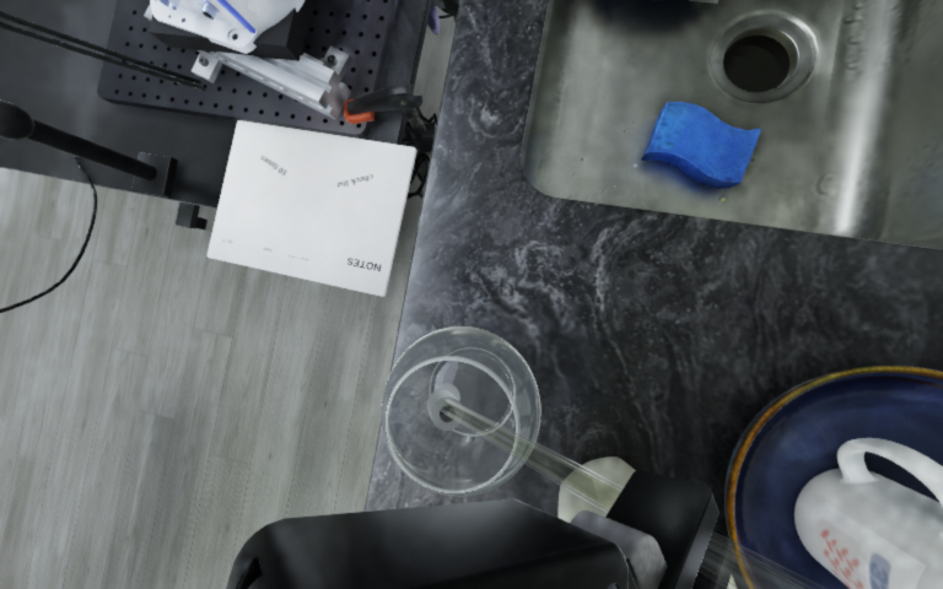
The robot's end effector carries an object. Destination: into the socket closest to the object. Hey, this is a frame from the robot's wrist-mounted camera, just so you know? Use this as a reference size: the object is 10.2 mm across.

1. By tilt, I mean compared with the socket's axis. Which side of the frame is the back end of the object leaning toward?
Right
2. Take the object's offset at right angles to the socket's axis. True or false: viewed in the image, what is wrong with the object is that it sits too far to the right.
False
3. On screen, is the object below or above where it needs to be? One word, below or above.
above
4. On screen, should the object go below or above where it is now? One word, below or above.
below
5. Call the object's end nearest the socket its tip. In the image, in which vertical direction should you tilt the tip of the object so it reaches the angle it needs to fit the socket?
Down
